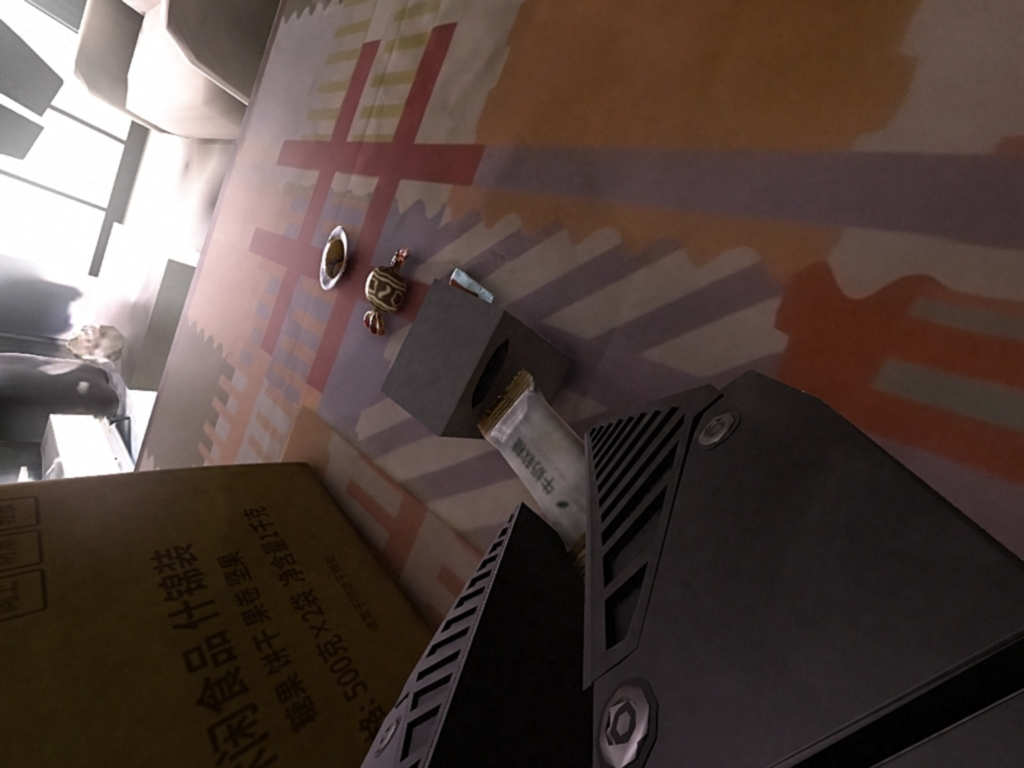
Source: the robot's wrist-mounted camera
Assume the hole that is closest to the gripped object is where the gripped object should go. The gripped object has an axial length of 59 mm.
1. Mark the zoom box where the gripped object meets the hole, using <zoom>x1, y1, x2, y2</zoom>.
<zoom>430, 260, 720, 550</zoom>
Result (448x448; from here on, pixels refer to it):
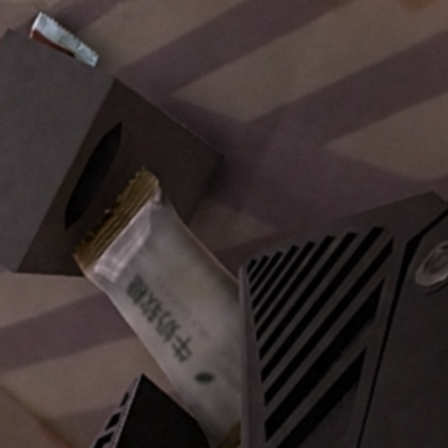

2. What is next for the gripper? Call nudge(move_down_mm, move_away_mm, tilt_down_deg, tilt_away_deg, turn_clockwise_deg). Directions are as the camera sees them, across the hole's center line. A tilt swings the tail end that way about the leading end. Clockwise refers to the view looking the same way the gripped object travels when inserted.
nudge(-4.8, -4.7, -15, 5, 0)

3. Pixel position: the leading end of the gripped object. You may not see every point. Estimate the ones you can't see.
[106, 210]

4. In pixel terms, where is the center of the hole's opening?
[93, 176]

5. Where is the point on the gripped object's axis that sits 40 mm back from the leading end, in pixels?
[230, 359]

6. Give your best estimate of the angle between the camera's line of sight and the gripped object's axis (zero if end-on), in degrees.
56°

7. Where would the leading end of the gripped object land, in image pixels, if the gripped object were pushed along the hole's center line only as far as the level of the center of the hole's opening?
[92, 201]

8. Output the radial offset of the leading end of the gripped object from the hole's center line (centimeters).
0.67 cm
